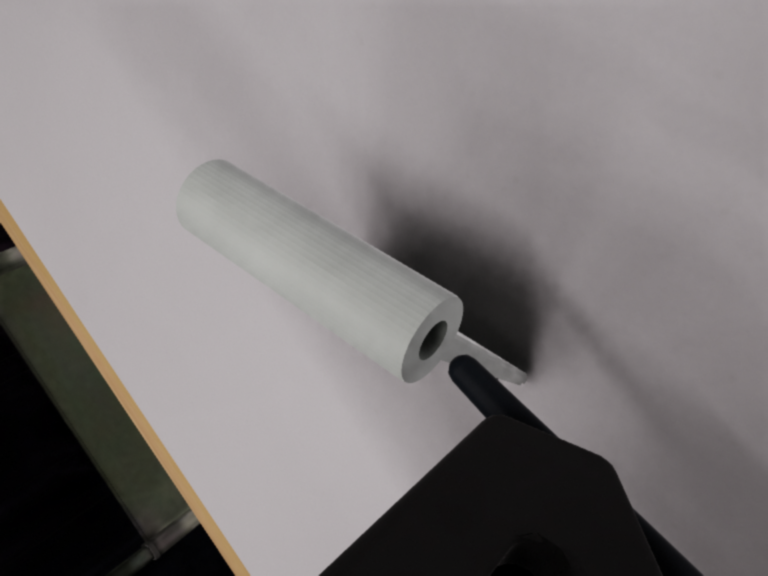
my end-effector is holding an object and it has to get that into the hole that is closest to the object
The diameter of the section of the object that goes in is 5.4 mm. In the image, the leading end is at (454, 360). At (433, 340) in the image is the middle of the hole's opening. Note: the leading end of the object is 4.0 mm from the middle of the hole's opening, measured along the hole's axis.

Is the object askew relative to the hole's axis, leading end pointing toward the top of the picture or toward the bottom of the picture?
Up
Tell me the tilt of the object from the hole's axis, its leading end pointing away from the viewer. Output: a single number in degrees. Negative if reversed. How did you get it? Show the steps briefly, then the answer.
Leading end at (454, 360)
10 mm back along its center line: (508, 415)
If it were straight, that would be at (520, 403)
The difference has a component of 1.2 px toward the viewer
At about 1.86 px/mm, that's 1.2 / 1.86 = 0.6 mm
Its rear end leans asin(0.6 / 10) = 3° that way, so its leading end points away from the viewer
Answer: 3
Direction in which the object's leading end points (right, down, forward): [-0.60, -0.61, 0.52]
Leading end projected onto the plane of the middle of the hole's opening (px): (429, 344)
